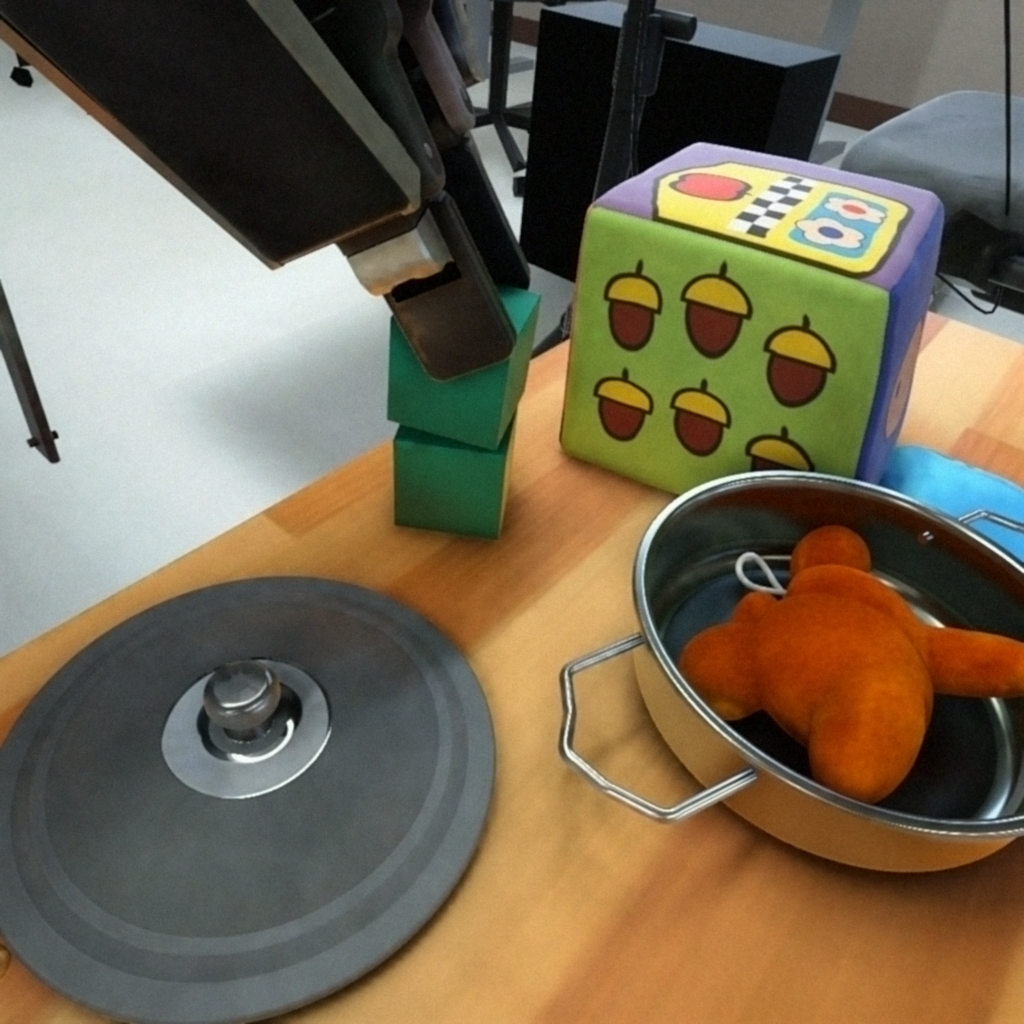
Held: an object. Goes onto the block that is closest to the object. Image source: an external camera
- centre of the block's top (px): (459, 416)
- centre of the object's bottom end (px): (458, 405)
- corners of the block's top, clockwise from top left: (416, 380), (520, 394), (507, 456), (391, 440)
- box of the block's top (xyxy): [391, 380, 520, 456]
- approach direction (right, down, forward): [-0.08, 0.76, 0.65]
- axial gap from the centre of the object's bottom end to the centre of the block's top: 0.003 m
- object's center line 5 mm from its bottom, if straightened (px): (459, 389)
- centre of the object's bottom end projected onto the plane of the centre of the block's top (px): (458, 415)
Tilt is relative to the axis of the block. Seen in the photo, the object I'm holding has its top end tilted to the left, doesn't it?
No
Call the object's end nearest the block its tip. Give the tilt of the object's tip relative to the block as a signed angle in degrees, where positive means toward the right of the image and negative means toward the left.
-3°
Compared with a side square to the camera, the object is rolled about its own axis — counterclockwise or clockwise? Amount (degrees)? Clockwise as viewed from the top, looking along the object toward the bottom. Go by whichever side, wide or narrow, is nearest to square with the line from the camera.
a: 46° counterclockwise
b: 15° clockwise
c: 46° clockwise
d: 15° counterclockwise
b
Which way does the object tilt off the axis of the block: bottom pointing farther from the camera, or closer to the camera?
farther
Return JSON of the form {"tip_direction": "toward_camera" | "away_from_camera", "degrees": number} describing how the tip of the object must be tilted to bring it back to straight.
{"tip_direction": "toward_camera", "degrees": 2}
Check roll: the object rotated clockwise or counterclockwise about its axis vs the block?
clockwise
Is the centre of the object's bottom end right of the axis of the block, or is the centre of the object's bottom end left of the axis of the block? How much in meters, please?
0.000 m
